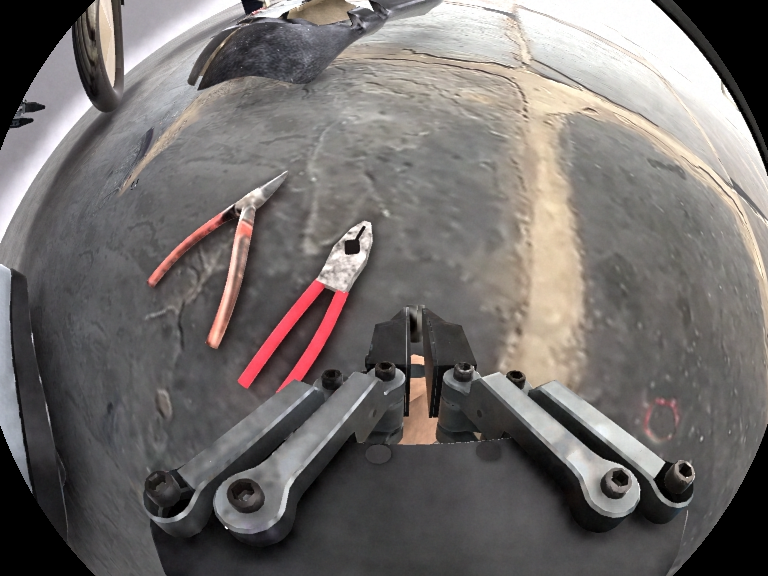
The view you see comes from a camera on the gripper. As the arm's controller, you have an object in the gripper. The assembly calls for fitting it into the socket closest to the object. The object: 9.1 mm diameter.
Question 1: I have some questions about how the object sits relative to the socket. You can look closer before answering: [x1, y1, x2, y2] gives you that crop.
[350, 250, 490, 390]
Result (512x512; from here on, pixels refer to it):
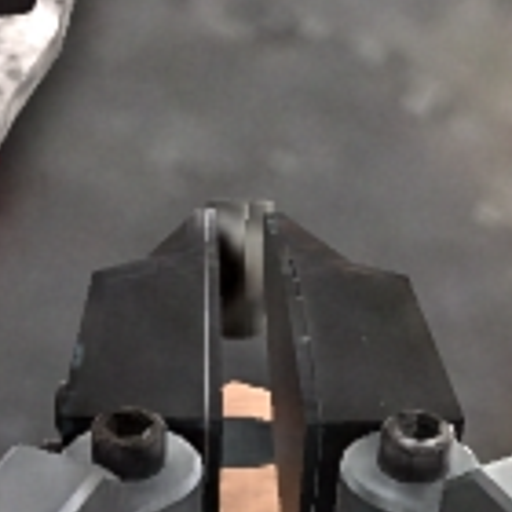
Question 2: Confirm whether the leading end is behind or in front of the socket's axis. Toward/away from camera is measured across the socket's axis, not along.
In front
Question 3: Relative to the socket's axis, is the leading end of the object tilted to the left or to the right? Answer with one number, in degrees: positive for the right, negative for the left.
0
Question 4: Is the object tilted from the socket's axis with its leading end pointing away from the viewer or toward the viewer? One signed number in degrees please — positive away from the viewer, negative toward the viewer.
-9
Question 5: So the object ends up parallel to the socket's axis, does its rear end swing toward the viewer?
Yes
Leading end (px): (236, 333)
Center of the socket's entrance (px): (238, 440)
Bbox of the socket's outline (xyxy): [186, 420, 290, 462]
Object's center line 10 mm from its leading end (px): (237, 258)
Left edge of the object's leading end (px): (202, 332)
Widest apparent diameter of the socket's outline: 104 px
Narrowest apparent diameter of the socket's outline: 42 px
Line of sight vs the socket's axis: 66°
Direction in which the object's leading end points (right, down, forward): [0.00, 1.00, -0.02]
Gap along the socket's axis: 16.9 mm
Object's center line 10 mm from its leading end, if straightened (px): (237, 260)
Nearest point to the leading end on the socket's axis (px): (241, 327)
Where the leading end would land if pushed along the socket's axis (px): (233, 448)
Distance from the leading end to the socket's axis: 2.6 mm
